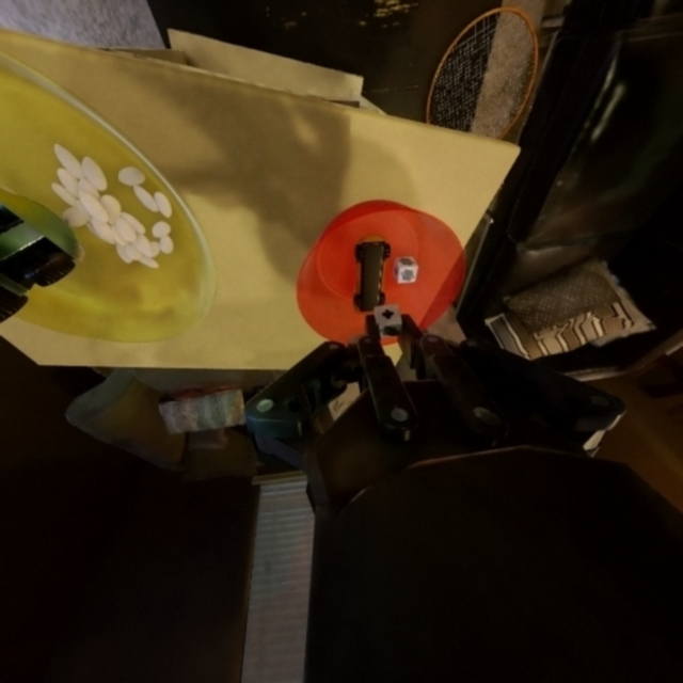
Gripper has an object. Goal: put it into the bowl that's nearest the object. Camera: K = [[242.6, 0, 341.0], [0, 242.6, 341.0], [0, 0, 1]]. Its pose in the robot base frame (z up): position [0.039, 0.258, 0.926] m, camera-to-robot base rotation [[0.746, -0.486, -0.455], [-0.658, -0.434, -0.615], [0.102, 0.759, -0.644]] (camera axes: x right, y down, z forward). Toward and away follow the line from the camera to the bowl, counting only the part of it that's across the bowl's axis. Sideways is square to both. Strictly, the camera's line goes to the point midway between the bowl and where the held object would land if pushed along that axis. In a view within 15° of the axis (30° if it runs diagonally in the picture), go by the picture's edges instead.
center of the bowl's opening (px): [379, 295]
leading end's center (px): [386, 311]
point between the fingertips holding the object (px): [386, 327]
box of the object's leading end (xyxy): [373, 302, 398, 319]
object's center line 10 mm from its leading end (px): [387, 323]
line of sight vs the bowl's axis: 42 deg
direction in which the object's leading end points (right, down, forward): [-0.03, -0.87, 0.50]
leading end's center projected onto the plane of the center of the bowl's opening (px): [380, 295]

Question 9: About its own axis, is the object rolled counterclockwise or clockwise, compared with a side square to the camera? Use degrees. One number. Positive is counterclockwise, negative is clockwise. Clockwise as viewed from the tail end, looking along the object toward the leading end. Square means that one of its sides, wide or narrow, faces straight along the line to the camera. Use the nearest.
-4

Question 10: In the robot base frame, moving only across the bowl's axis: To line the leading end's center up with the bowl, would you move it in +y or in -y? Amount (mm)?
0.5 mm +y

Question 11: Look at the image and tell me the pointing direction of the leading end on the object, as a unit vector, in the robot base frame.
[0.17, 0.09, -0.98]

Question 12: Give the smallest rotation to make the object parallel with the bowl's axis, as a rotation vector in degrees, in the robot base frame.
[-5, 10, 0]

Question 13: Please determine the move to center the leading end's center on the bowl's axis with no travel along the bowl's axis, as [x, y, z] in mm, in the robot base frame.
[-0.5, 0.5, 0.0]

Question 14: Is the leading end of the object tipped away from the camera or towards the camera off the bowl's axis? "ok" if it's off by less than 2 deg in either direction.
towards
